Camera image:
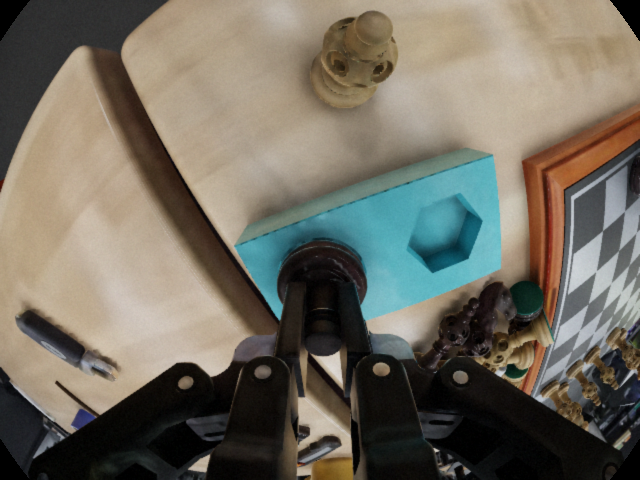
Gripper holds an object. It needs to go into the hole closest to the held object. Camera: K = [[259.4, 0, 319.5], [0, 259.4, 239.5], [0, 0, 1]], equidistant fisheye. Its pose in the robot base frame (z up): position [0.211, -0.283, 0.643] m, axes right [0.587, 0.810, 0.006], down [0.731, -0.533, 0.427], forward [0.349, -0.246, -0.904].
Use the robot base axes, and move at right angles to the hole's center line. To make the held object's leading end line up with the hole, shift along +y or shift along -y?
-y

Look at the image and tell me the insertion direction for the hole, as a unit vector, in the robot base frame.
[0.00, 0.00, -1.00]

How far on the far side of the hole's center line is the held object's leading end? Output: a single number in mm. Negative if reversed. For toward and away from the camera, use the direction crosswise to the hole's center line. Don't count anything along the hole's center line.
-2.5

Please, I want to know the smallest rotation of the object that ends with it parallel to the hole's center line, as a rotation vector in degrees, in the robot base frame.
[0, 0, 0]

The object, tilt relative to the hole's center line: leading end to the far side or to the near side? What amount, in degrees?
0°

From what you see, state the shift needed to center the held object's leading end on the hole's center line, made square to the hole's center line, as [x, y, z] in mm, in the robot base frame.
[2.1, -1.4, 0.0]
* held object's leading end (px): (321, 277)
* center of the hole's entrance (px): (321, 279)
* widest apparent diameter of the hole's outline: 89 px
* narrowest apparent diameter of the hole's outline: 75 px
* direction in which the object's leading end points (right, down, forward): [0.00, -0.43, 0.90]
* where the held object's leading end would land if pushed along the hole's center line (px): (321, 274)
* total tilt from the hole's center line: 0°
